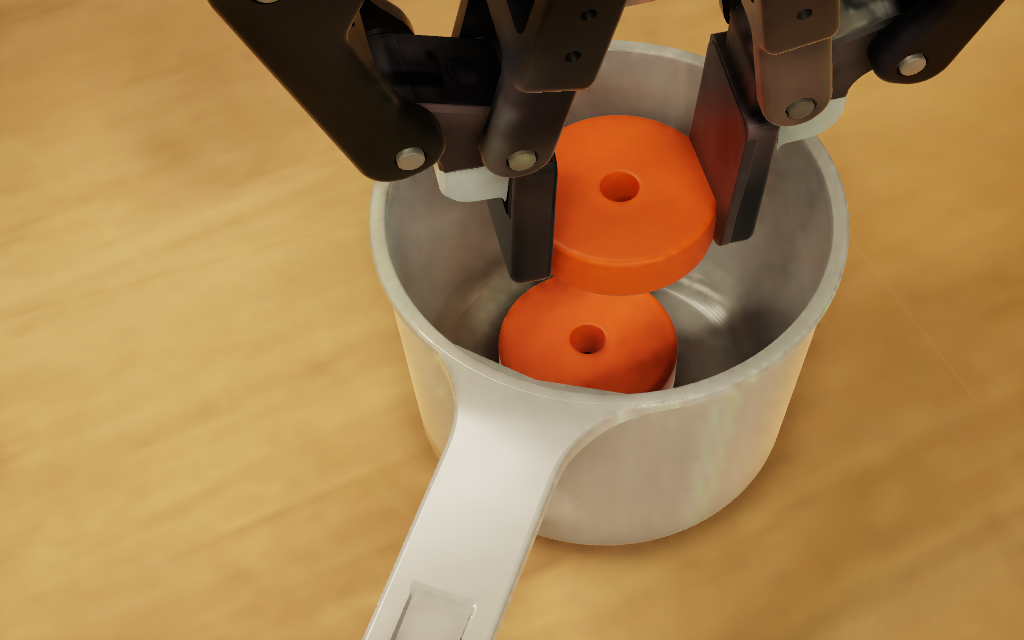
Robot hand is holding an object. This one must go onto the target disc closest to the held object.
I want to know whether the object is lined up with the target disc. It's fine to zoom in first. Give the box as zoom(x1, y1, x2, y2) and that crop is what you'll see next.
zoom(410, 20, 810, 420)
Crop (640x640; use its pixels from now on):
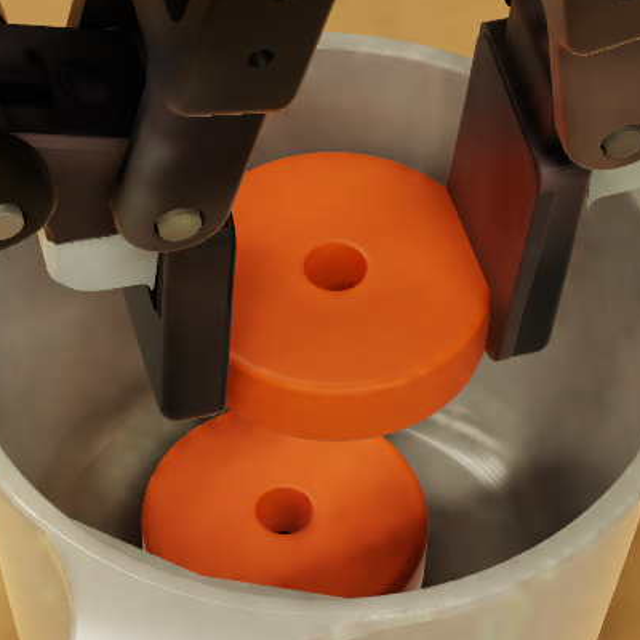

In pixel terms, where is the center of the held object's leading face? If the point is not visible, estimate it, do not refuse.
(332, 321)

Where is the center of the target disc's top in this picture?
(285, 513)

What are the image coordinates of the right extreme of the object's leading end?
(489, 327)

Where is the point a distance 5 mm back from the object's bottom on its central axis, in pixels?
(333, 293)

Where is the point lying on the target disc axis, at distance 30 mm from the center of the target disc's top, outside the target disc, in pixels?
(289, 365)

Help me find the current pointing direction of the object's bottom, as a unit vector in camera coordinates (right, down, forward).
[0.01, 0.59, 0.81]

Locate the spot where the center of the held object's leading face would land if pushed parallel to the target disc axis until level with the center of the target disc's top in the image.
(324, 485)

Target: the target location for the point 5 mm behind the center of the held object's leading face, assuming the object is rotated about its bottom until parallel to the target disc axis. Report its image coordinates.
(333, 293)

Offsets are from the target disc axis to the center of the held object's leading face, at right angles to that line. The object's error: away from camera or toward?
Away from the camera.

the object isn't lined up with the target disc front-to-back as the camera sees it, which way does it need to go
forward, toward the camera
